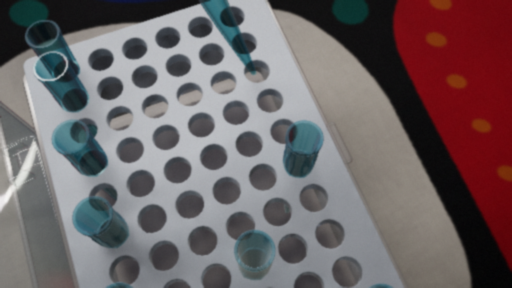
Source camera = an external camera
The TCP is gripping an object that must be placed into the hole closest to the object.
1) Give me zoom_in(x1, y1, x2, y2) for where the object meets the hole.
zoom_in(190, 0, 300, 110)
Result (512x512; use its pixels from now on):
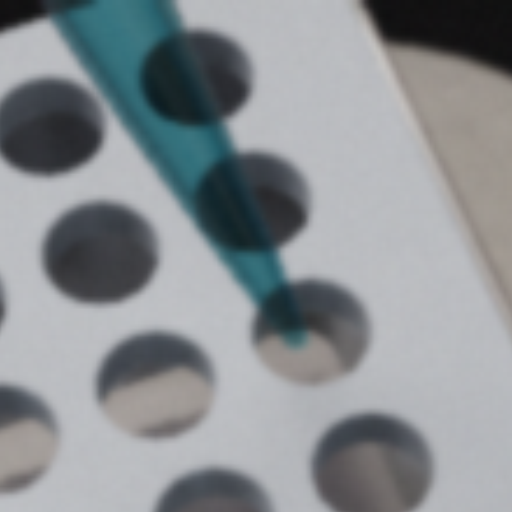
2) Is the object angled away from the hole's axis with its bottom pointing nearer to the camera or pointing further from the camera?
Nearer
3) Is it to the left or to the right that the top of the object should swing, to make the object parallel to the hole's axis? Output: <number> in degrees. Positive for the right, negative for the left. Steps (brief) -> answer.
Bottom at [297, 340]
30 mm back along its center line: [129, 37]
If it were straight, that would be at [293, 48]
The difference has a component of 165.7 px to the left
At about 19.13 px/mm, that's 165.7 / 19.13 = 8.7 mm
Its top leans asin(8.7 / 30) = 17° that way, so its bottom points to the right
Answer: 17
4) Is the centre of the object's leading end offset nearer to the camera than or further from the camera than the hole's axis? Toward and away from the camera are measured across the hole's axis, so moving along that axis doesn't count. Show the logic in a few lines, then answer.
Bottom at [297, 340], hole at [311, 331]
Gap along the axis ≈ 1.3 mm
Pushed straight in, it lands at [298, 350]
Its miss has a component of 18.5 px nearer to the camera
Scale that way ≈ 13.65 px/mm
Offset = 18.5 / 13.65 = 1.4 mm
Answer: Nearer
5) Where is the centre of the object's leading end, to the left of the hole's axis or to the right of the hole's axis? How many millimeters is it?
0.9 mm left
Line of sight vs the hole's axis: 30°
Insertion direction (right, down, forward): [0.00, 0.38, 0.93]
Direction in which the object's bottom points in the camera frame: [0.29, 0.41, 0.86]
